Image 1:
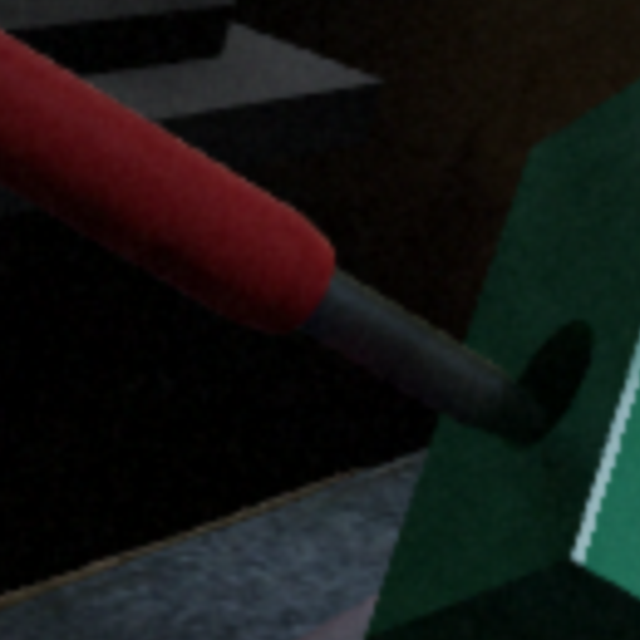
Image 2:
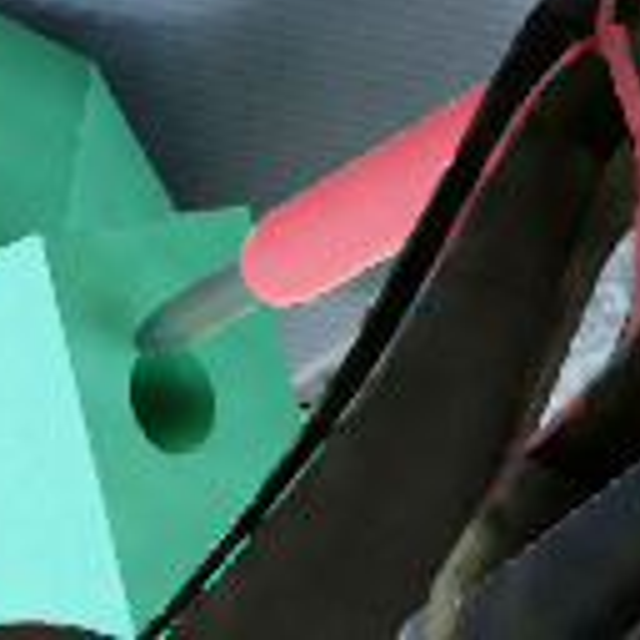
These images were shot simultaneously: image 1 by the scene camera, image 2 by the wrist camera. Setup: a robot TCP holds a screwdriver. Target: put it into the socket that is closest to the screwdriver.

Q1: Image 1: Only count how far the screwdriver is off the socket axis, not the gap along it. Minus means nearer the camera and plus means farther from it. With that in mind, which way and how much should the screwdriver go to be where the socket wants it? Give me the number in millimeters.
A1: +4.5 mm

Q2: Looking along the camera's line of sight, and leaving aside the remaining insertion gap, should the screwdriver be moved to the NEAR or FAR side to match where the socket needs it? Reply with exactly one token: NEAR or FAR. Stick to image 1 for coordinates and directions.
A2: FAR

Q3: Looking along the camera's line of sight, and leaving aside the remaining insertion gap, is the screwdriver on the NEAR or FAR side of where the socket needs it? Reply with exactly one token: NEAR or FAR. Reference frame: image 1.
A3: NEAR

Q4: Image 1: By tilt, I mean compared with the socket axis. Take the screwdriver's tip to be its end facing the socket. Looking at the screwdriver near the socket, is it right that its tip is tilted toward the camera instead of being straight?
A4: No

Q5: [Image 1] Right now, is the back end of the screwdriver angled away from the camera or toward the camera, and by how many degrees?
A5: Toward the camera, 10 degrees

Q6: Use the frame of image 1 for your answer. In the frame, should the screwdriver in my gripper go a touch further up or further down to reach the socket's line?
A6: up

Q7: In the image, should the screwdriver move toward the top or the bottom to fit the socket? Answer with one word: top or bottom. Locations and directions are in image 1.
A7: top

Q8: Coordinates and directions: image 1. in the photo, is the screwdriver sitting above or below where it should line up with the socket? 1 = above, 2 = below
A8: 2
